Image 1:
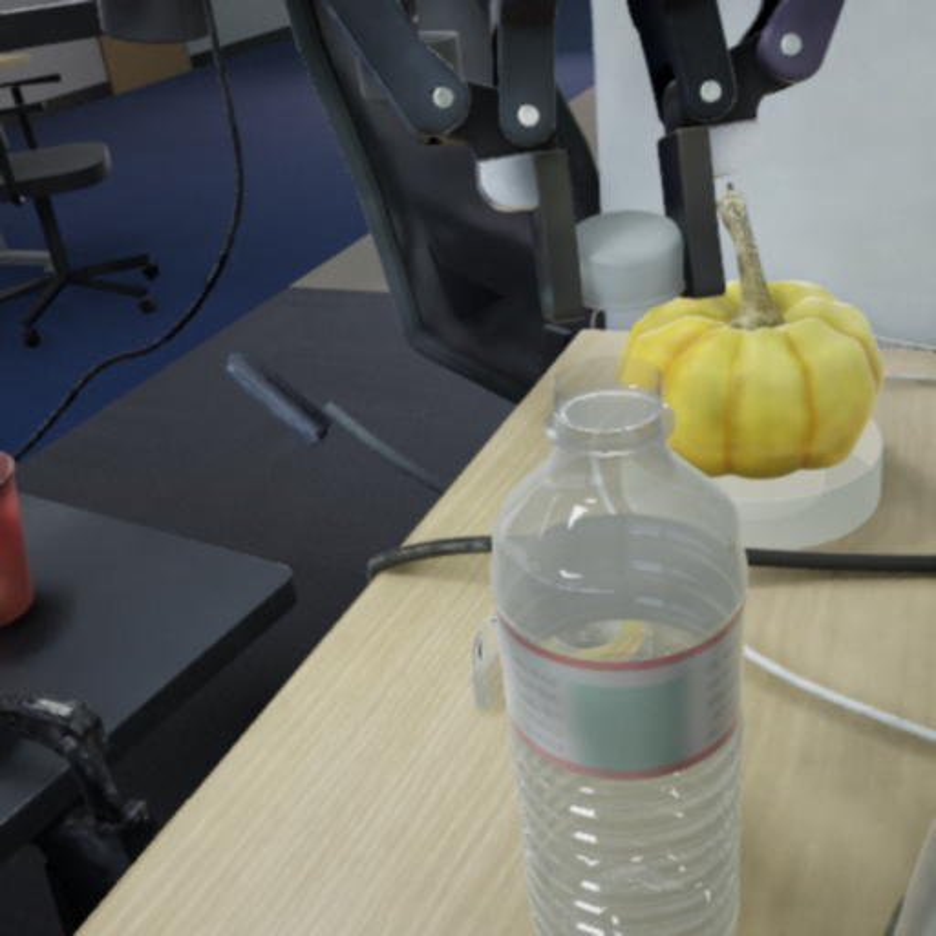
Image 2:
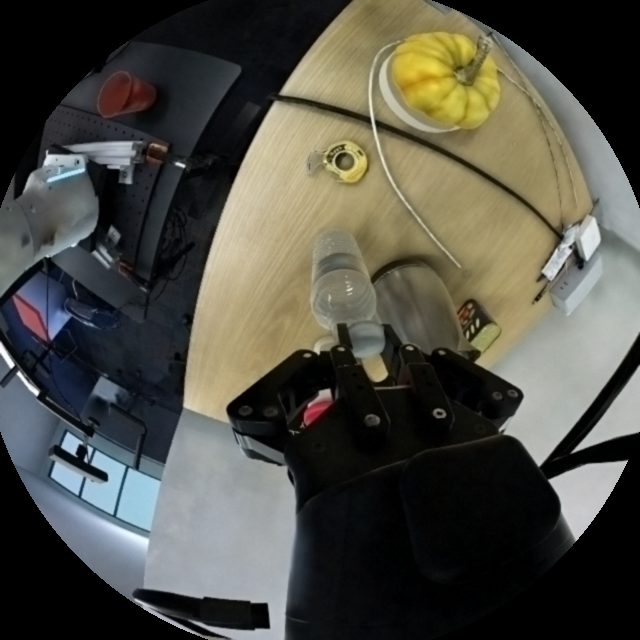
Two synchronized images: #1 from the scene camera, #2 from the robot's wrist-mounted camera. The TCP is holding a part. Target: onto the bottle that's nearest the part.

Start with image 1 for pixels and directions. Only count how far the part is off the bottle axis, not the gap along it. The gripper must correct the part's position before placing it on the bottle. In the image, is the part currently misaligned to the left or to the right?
To the right
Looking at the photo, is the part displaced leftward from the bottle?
No
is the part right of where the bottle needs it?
yes
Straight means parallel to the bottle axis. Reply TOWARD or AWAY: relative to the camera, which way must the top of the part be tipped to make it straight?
AWAY
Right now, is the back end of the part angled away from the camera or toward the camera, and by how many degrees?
Toward the camera, 9 degrees
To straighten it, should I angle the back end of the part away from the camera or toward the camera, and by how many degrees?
Away from the camera, 9 degrees
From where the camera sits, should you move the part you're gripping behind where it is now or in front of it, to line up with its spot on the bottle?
In front
